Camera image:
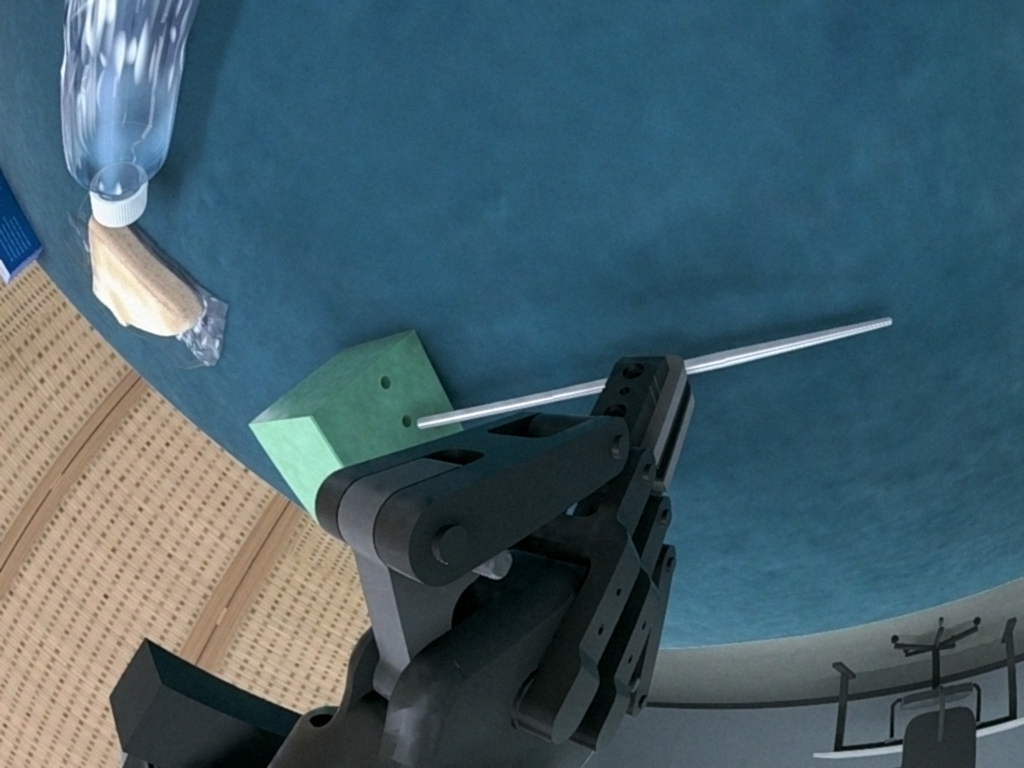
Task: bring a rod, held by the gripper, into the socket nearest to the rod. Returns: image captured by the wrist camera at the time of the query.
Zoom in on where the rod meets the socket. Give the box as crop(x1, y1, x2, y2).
crop(390, 370, 490, 470)
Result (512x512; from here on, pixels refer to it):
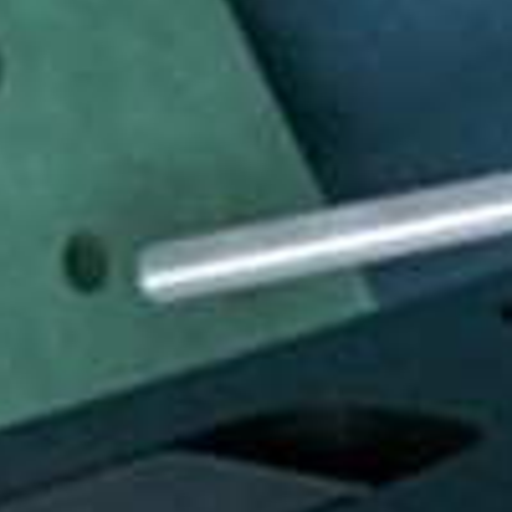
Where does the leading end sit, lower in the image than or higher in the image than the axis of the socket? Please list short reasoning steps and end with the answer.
Leading end at x=151, y=275, socket at x=86, y=262
Gap along the axis ≈ 6.8 mm
Pushed straight in, it lands at x=91, y=280
Its miss has a component of 18.5 px down in the image
Scale that way ≈ 12.33 px/mm
Offset = 18.5 / 12.33 = 1.5 mm
Answer: lower
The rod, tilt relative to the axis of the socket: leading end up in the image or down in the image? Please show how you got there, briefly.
Leading end at x=151, y=275
20 mm back along its center line: x=359, y=233
If it were straight, that would be at x=346, y=257
The difference has a component of 22.9 px up in the image
At about 13.43 px/mm, that's 22.9 / 13.43 = 1.7 mm
Its tail end leans asin(1.7 / 20) = 5° that way, so its leading end points down in the image
Answer: down
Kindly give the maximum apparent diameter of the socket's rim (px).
66 px
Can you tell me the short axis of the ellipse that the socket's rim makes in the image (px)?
46 px
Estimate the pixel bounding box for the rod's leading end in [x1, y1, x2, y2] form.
[134, 248, 168, 302]
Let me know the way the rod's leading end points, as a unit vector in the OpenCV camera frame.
[-0.88, 0.20, 0.42]
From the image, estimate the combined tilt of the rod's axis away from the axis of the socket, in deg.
8 degrees
